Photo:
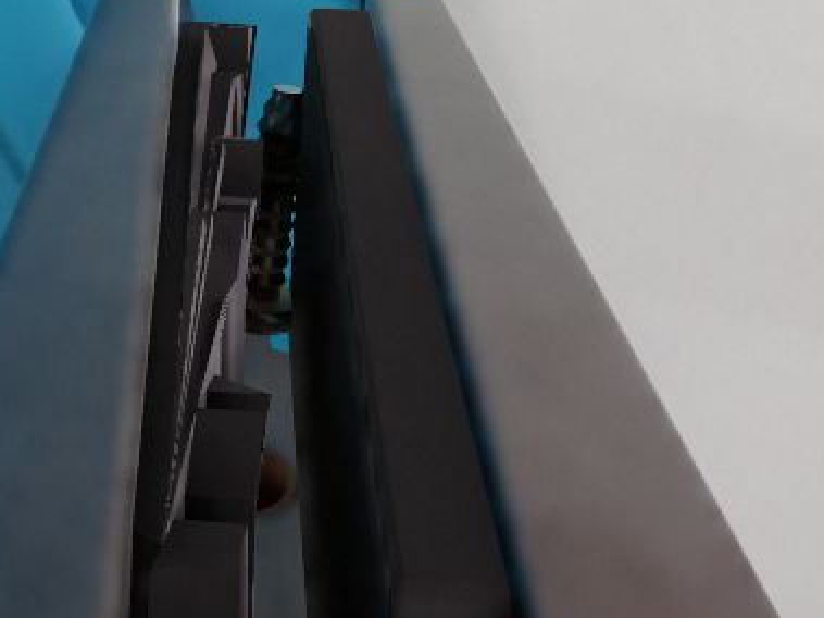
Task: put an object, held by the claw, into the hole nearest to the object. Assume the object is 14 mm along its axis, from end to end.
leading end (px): (253, 325)
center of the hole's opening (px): (230, 475)
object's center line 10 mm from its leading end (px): (282, 155)
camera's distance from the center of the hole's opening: 9.1 cm
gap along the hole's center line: 8.8 mm
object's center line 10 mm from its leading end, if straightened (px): (284, 171)
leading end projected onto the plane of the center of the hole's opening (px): (229, 445)
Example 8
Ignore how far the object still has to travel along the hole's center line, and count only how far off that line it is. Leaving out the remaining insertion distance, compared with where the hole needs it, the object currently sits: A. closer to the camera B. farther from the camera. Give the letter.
B
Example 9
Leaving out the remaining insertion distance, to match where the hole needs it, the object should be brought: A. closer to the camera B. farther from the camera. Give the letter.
A
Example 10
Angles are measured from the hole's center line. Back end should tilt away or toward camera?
toward
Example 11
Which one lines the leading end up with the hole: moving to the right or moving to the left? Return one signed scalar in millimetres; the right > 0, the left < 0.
0.4
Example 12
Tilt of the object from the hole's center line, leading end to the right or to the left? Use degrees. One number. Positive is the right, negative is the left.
2
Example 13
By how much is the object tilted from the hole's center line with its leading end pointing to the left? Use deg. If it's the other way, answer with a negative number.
-2
